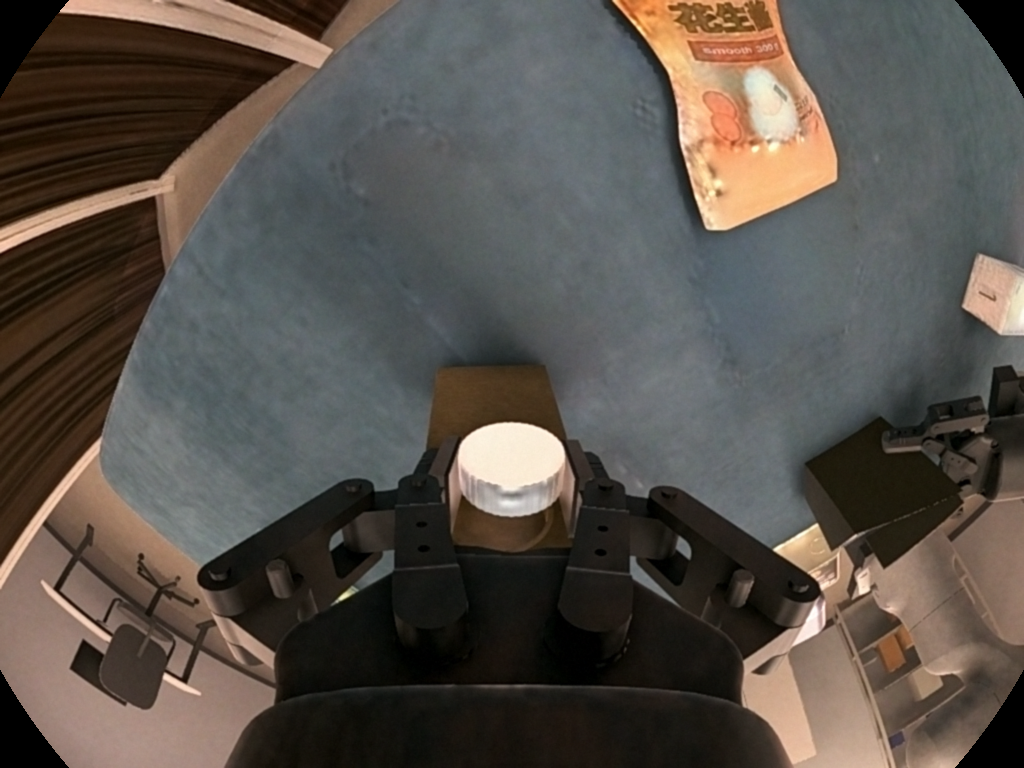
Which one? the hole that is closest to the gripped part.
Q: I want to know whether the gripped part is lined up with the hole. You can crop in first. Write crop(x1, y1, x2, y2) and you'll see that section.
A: crop(400, 390, 640, 630)
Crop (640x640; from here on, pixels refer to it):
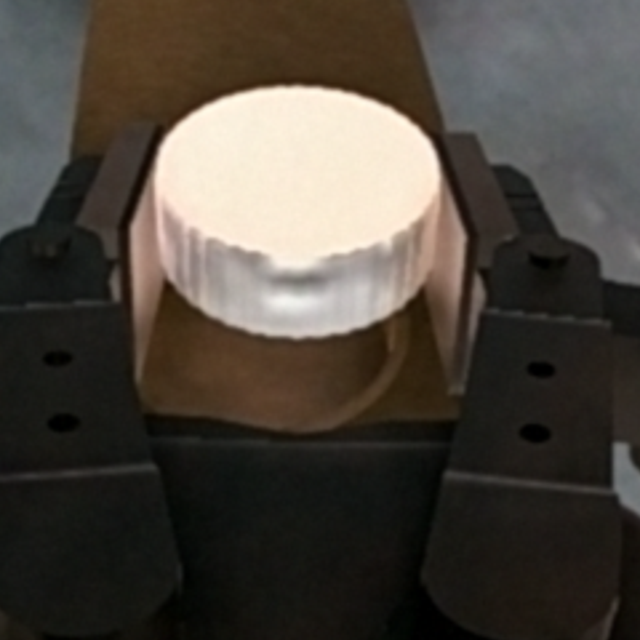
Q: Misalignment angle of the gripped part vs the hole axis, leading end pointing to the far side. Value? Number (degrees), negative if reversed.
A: -5
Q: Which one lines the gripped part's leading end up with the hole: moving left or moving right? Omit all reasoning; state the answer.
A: left
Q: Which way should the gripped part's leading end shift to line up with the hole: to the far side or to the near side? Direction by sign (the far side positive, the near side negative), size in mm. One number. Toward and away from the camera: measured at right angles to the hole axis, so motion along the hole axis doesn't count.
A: -4.7
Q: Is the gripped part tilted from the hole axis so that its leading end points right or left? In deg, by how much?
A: 0°
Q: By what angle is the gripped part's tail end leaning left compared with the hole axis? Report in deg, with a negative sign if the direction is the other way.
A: 0
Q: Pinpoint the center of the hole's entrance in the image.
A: (259, 318)
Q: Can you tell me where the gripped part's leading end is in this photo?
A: (296, 240)
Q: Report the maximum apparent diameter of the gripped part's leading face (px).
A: 275
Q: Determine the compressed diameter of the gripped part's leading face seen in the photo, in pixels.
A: 180
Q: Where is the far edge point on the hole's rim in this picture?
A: (261, 222)
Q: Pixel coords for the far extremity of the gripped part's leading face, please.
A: (295, 158)
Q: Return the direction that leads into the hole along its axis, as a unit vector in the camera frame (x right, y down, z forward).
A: [-0.02, 0.84, 0.54]
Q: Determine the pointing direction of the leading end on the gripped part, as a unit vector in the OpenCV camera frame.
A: [-0.02, 0.89, 0.46]
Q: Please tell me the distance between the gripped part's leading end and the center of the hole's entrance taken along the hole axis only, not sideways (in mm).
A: 11.9
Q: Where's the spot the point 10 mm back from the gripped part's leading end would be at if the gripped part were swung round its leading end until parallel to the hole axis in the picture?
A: (297, 189)
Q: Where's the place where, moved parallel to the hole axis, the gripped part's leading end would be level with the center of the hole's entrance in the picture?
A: (295, 294)
